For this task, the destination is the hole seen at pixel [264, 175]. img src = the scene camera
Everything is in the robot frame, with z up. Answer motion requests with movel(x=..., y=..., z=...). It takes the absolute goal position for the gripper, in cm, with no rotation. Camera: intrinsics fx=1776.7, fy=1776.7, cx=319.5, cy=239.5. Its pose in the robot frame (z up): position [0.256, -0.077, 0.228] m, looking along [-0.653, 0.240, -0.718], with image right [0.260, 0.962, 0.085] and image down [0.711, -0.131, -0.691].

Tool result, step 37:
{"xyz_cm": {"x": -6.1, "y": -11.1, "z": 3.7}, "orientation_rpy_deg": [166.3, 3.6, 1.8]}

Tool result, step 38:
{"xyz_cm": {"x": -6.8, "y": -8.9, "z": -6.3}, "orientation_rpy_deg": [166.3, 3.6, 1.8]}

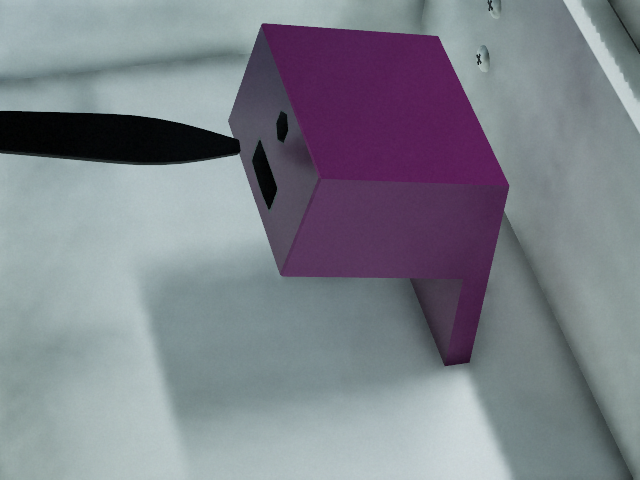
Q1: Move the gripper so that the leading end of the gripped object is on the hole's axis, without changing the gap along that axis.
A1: movel(x=-6.2, y=-9.0, z=-6.7)

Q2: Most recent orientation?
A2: [166.3, 3.6, 1.8]

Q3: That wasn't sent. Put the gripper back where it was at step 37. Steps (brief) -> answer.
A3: Now at {"x": -6.8, "y": -8.9, "z": -6.3}
Move by {"x": 0.7, "y": -2.2, "z": 10.0}
x: -6.8 + 0.7 = -6.1
y: -8.9 - 2.2 = -11.1
z: -6.3 + 10.0 = 3.7
=> movel(x=-6.1, y=-11.1, z=3.7)

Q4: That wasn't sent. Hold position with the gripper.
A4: movel(x=-6.8, y=-8.9, z=-6.3)
